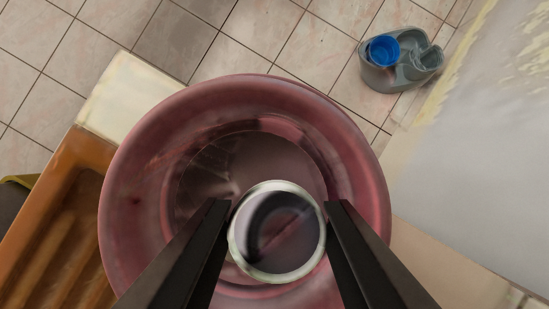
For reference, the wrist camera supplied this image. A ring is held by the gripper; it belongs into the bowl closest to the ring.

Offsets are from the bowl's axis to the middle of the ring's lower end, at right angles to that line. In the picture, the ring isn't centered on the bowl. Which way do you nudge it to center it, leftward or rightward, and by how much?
Leftward, 16.9 mm
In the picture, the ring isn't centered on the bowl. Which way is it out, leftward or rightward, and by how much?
Rightward, 16.9 mm
